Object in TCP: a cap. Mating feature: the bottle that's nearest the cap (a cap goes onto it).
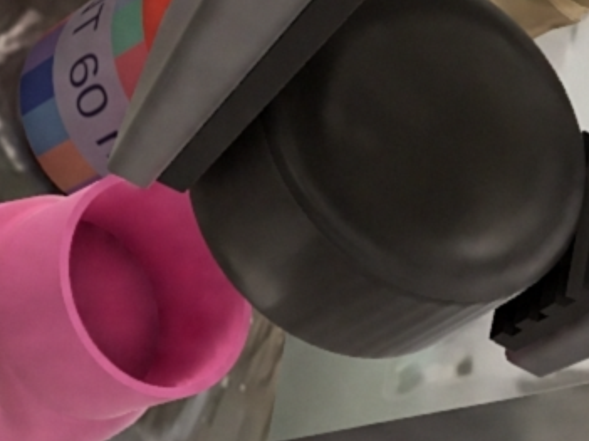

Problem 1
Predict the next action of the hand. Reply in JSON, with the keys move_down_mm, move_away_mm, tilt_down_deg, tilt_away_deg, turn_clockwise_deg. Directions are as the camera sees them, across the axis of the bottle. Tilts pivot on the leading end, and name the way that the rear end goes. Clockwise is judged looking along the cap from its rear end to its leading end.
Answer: {"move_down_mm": 1.5, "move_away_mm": -1.7, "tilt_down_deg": 11, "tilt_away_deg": 10, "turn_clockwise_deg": 0}
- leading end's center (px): (345, 193)
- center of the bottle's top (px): (160, 281)
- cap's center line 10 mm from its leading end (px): (394, 152)
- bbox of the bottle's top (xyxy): [59, 170, 252, 397]
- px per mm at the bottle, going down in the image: 8.4
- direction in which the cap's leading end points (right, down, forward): [-0.36, 0.37, 0.86]
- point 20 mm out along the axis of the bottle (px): (266, 239)
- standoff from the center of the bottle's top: 31.6 mm
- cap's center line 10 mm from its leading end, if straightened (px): (415, 165)
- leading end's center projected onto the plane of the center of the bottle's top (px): (166, 265)
